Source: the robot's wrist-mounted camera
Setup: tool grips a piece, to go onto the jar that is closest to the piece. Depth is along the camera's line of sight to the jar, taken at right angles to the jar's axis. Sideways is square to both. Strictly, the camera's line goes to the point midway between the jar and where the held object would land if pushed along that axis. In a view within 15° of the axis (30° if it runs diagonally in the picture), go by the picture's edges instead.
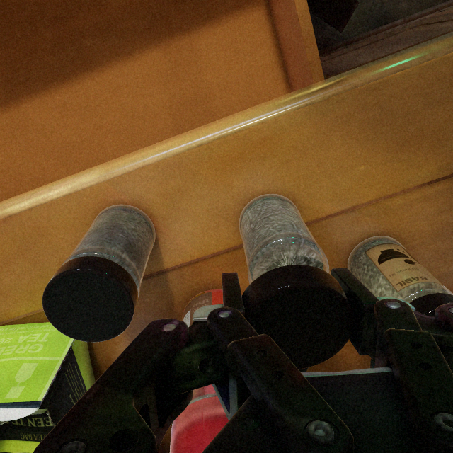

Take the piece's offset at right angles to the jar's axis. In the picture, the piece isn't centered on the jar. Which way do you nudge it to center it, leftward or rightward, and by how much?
Rightward, 4.4 mm
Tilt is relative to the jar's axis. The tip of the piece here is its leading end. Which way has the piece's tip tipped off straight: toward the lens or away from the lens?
Toward the lens, by 4°.
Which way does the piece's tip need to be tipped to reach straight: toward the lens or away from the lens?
Away from the lens, by 4°.
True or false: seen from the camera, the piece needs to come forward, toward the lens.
False
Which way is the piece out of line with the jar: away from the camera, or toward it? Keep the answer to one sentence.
It is out of line toward the camera.
